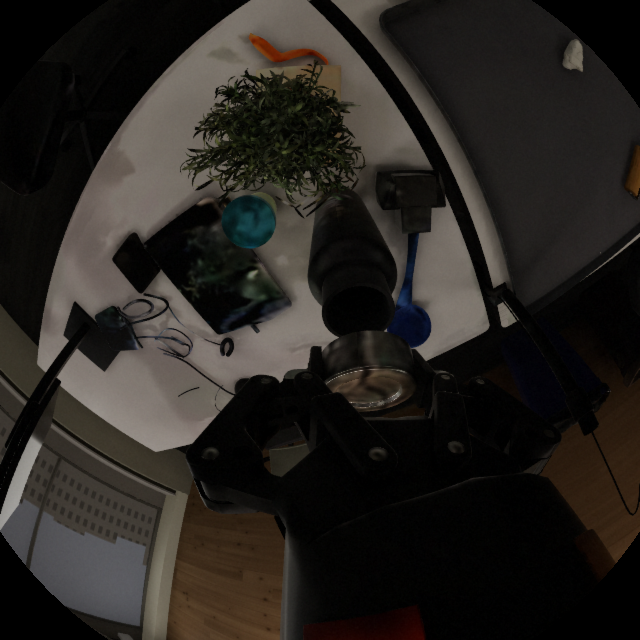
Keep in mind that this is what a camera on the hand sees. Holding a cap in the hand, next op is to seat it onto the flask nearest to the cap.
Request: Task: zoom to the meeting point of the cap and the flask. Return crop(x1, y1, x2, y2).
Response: crop(270, 240, 470, 440)
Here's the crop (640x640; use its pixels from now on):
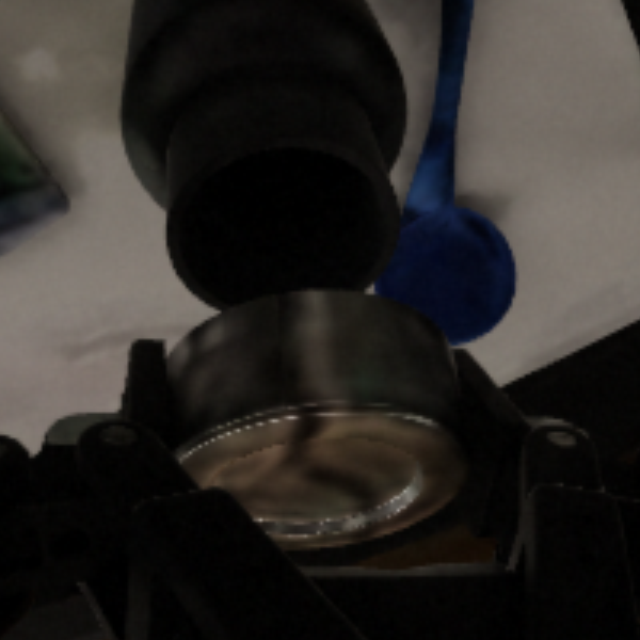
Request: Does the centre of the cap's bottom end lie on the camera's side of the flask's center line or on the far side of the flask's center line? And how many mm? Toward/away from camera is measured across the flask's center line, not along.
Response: far side, 14.4 mm
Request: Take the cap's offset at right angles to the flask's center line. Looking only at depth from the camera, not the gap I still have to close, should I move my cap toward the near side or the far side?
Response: Toward the near side.
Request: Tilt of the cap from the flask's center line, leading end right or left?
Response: right
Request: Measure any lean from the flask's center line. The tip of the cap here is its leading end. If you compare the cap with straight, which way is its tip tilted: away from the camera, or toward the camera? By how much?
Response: Toward the camera, 9 degrees
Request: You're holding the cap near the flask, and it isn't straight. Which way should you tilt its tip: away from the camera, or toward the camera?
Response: away
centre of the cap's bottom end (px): (307, 381)
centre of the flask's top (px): (284, 237)
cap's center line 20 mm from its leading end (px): (315, 474)
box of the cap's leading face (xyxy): [159, 286, 452, 452]
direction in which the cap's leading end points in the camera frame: [0.02, -0.74, 0.67]
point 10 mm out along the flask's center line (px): (289, 269)
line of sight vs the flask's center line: 38°
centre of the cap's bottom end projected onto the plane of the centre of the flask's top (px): (293, 290)
